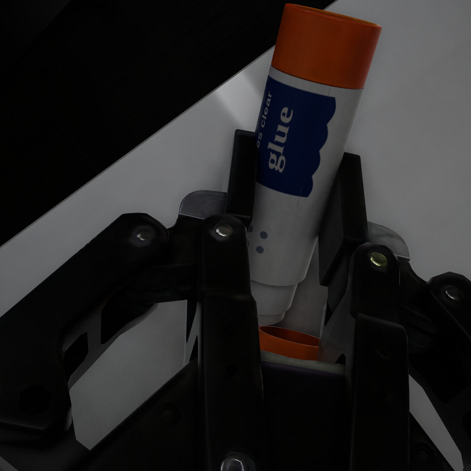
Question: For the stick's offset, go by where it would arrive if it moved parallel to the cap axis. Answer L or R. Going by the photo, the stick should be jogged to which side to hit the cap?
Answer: R
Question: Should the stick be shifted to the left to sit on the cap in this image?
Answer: No
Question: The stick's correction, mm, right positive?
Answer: 15.3 mm
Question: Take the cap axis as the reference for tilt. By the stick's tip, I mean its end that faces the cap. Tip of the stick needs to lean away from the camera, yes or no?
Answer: No
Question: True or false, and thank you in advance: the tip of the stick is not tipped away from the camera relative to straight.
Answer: False
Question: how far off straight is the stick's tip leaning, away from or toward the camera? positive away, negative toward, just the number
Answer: +25°
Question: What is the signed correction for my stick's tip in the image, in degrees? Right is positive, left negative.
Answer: 3°
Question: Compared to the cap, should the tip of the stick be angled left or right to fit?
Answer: Right.
